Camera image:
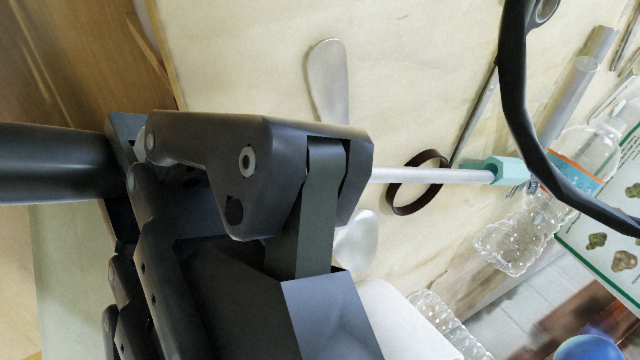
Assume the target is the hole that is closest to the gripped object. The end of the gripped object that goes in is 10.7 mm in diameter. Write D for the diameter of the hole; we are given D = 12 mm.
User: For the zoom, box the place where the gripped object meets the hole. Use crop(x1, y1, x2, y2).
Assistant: crop(420, 150, 520, 250)
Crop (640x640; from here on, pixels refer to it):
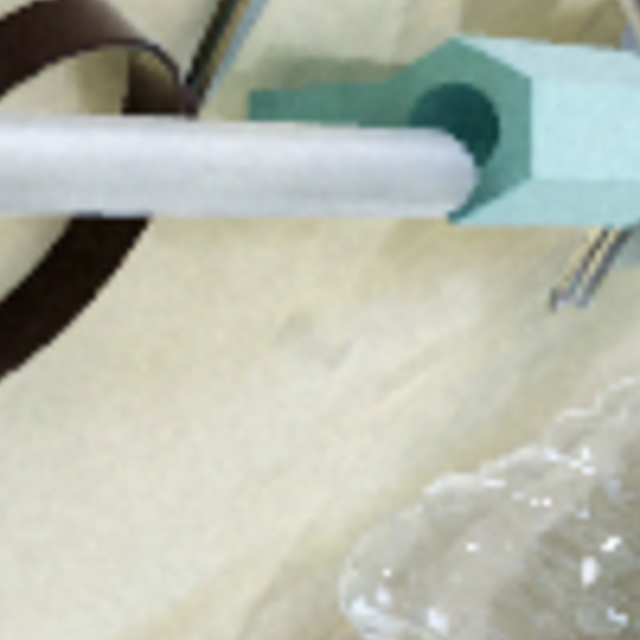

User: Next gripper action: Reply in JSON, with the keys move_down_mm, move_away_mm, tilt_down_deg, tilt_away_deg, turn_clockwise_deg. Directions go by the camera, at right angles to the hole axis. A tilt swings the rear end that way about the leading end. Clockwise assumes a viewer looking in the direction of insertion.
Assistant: {"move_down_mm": -5.5, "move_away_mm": 0.1, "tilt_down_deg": 0, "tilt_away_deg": -1, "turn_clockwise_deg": 0}
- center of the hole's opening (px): (452, 130)
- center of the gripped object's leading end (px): (442, 174)
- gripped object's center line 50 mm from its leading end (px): (212, 168)
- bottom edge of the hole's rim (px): (450, 178)
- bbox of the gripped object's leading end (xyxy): [405, 134, 480, 213]
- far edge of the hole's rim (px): (407, 128)
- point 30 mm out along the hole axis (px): (325, 123)
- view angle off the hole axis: 27°
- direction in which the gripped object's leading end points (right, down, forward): [0.78, 0.01, 0.63]
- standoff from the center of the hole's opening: 2.1 mm
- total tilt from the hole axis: 1°
